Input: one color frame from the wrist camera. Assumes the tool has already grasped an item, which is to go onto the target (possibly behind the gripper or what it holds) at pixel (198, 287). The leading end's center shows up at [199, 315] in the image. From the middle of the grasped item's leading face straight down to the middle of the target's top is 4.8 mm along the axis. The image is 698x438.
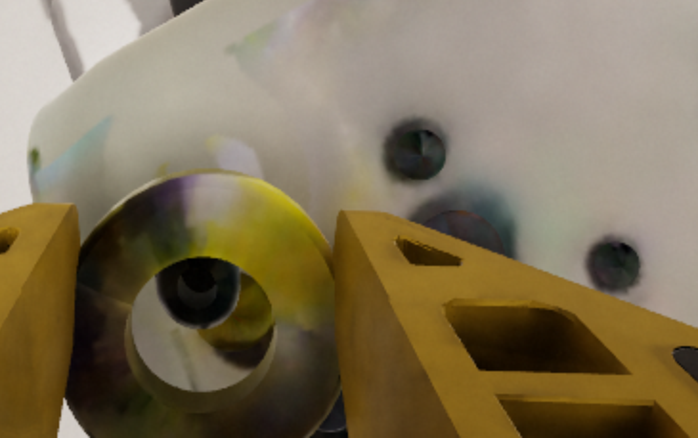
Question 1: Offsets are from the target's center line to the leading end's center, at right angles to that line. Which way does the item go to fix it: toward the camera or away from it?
Toward the camera, 1.6 mm.

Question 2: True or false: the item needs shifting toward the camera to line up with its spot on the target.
True

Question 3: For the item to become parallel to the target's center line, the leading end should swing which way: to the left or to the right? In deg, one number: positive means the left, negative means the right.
-1

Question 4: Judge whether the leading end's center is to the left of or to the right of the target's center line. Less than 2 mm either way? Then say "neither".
neither
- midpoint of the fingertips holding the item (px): [206, 242]
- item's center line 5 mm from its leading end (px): [198, 332]
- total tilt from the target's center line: 1 degree
